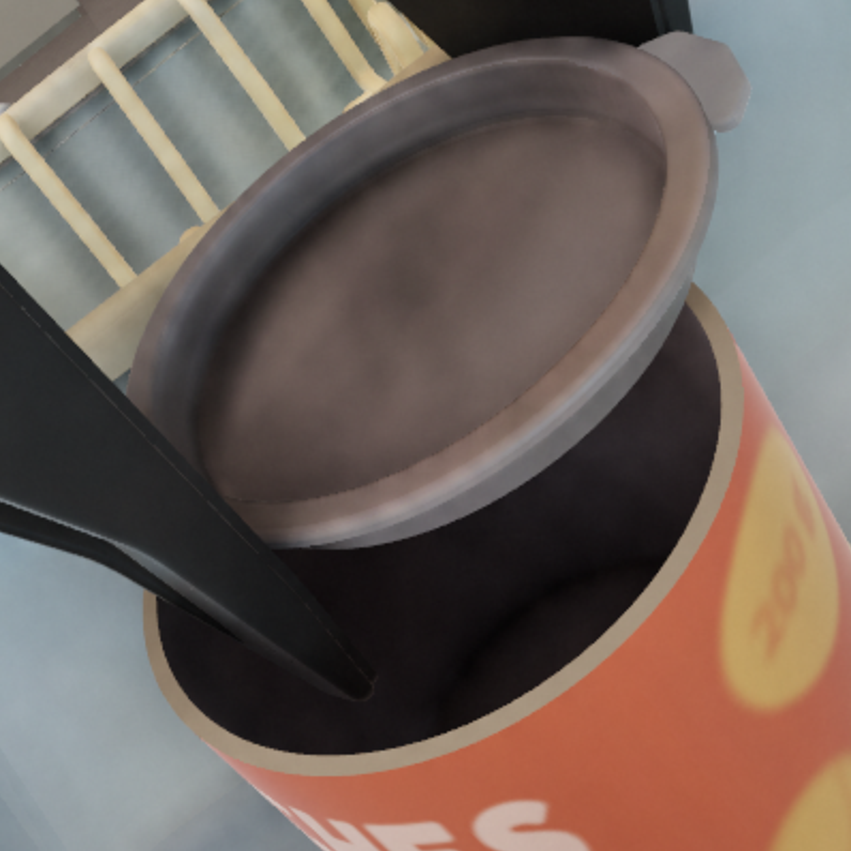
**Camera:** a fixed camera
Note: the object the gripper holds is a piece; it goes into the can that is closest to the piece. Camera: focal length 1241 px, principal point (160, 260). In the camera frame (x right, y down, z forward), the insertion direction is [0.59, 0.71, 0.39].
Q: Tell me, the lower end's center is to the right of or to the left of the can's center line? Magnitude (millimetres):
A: 10.4 mm right
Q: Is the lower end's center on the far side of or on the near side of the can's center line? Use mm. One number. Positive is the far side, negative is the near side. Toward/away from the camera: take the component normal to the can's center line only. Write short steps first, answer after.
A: Lower end at (421, 313), can at (408, 469)
Gap along the axis ≈ 3.5 mm
Pushed straight in, it lands at (437, 335)
Its miss has a component of 90.5 px to the far side
Scale that way ≈ 5.92 px/mm
Offset = 90.5 / 5.92 = 15.3 mm
=> 15.3
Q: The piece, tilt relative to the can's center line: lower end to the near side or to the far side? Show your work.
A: Lower end at (421, 313)
10 mm back along its center line: (369, 248)
If it were straight, that would be at (370, 245)
The difference has a component of 2.5 px to the near side
At about 4.77 px/mm, that's 2.5 / 4.77 = 0.5 mm
Its tail end leans asin(0.5 / 10) = 3° that way, so its lower end points to the far side
=> far side
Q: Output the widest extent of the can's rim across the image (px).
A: 636
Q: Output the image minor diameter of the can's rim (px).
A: 409
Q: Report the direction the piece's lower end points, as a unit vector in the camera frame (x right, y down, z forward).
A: [0.61, 0.67, 0.44]
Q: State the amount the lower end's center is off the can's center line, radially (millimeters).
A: 18.5
